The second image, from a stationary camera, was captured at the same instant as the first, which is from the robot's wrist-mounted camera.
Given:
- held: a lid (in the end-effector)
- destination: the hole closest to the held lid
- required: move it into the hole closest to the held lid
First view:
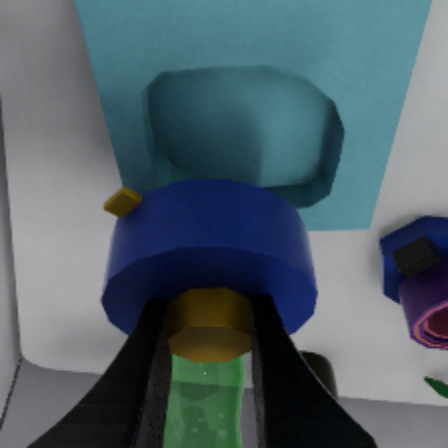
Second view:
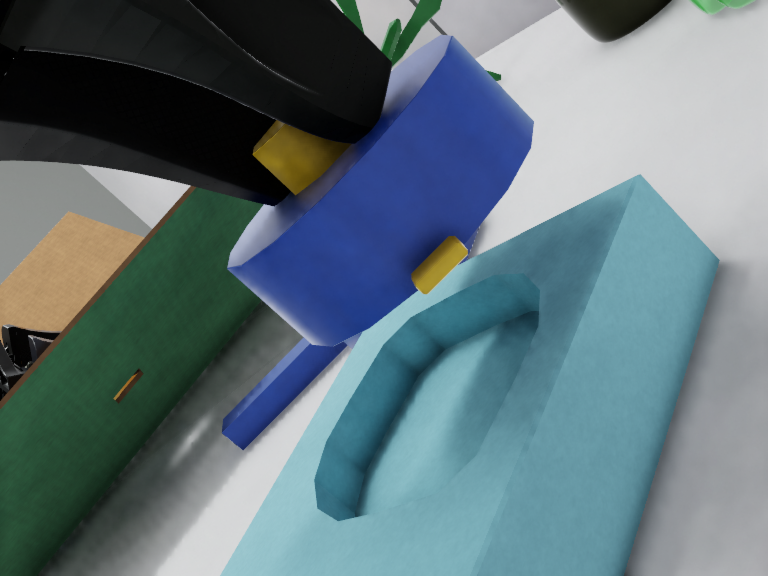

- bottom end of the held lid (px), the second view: (417, 229)
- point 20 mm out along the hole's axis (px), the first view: (246, 188)
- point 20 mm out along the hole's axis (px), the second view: (361, 335)
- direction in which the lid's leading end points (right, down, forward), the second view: [0.71, 0.66, 0.26]
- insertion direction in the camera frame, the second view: [0.70, 0.65, 0.28]
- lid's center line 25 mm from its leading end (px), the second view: (340, 154)
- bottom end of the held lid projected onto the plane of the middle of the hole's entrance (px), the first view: (211, 192)
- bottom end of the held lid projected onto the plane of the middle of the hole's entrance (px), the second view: (493, 303)
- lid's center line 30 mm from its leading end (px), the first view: (210, 318)
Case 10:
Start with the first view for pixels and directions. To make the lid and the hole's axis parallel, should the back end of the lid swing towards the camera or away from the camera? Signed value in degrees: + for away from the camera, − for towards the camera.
-1
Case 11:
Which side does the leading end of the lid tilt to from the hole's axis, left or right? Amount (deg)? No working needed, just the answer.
left, 1 degree
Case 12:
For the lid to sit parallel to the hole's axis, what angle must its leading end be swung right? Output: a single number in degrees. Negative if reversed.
1
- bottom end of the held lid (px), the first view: (210, 244)
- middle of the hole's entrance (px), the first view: (244, 148)
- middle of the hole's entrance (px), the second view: (421, 389)
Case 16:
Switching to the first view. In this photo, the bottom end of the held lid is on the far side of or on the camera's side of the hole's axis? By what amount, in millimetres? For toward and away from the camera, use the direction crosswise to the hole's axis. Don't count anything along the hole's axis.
far side, 23.5 mm
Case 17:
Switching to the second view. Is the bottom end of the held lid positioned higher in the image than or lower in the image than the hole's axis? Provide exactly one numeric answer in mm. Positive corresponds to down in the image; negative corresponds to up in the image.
-26.6
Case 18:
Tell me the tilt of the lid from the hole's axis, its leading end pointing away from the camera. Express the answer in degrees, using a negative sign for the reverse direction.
-1
